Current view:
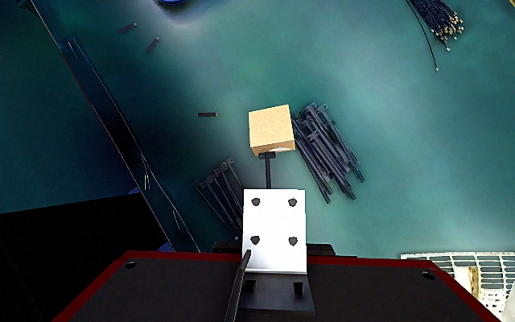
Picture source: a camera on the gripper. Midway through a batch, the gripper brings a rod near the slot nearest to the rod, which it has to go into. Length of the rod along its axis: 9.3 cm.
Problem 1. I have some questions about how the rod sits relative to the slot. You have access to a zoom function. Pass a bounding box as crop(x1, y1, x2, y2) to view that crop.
crop(200, 120, 300, 220)
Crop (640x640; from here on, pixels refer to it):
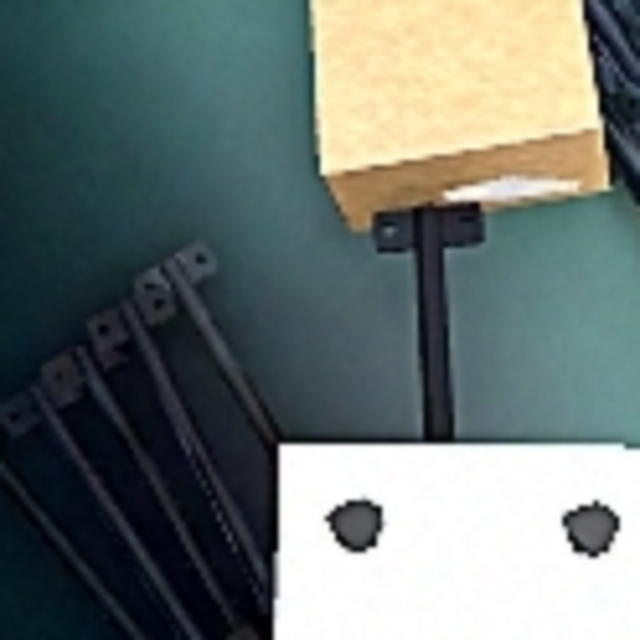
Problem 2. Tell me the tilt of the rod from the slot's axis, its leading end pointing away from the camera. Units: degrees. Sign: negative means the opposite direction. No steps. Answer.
1
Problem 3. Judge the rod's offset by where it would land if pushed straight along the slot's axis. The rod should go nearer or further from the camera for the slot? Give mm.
Further, 2.6 mm.
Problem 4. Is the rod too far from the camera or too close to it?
Too close to the camera, by 2.6 mm.
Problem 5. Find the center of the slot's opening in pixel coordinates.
[510, 188]
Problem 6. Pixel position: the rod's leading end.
[426, 207]
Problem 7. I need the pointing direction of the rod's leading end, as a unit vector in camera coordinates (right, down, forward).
[-0.02, -0.88, 0.48]
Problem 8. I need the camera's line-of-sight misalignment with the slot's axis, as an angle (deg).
60 deg
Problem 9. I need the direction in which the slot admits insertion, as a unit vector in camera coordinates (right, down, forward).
[-0.06, -0.88, 0.46]
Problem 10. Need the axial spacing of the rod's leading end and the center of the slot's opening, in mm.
3.4 mm
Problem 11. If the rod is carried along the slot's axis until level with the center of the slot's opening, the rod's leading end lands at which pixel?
[425, 189]
